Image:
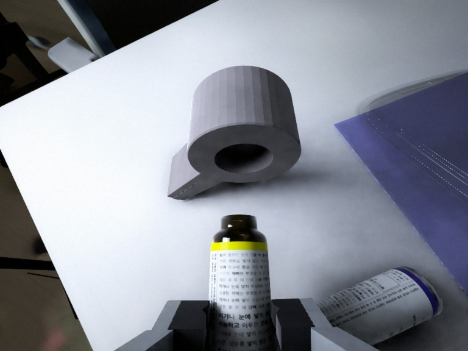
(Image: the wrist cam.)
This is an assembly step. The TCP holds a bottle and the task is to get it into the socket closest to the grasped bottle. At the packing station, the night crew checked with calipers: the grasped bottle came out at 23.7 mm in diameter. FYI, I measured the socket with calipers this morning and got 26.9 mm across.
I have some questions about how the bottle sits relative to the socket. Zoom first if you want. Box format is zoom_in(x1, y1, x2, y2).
zoom_in(120, 61, 410, 351)
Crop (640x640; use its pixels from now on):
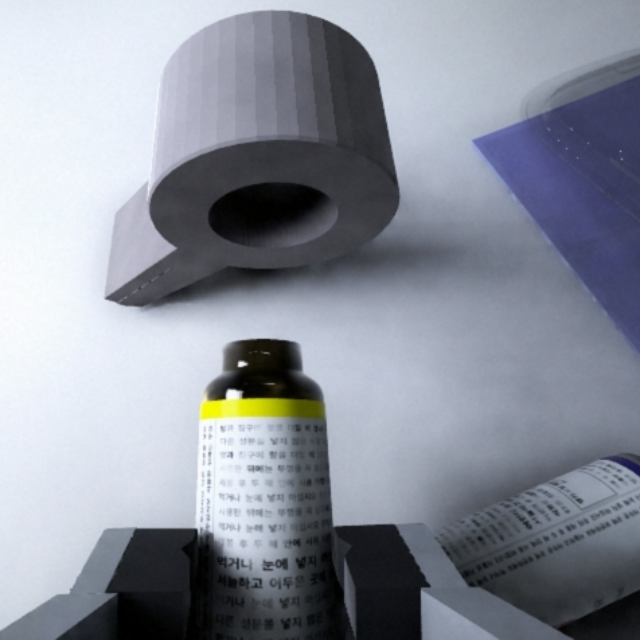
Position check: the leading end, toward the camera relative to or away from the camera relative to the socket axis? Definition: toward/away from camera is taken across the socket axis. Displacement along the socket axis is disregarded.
Away
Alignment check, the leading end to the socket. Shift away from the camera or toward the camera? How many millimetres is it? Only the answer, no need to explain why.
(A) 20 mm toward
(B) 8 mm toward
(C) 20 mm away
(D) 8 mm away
B
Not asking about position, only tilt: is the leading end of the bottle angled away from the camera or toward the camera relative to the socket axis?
Toward
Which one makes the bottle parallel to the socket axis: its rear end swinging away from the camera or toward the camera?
Toward
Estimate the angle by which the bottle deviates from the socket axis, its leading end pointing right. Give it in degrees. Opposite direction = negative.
1
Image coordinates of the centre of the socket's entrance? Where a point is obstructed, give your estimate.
(272,219)
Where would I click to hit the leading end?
(262,347)
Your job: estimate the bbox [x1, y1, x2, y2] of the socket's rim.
[207, 182, 337, 248]
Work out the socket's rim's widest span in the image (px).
130
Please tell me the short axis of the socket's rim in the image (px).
65
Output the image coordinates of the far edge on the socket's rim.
(272,248)
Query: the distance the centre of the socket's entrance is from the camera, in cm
9.6 cm
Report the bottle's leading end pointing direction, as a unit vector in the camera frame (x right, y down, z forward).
[0.00, -0.92, 0.39]
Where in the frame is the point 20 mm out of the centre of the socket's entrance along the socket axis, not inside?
(276,310)
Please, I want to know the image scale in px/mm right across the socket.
4.8
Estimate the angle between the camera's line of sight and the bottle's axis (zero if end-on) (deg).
79
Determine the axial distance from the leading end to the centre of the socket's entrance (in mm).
25
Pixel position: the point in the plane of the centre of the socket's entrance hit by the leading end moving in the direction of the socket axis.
(259,237)
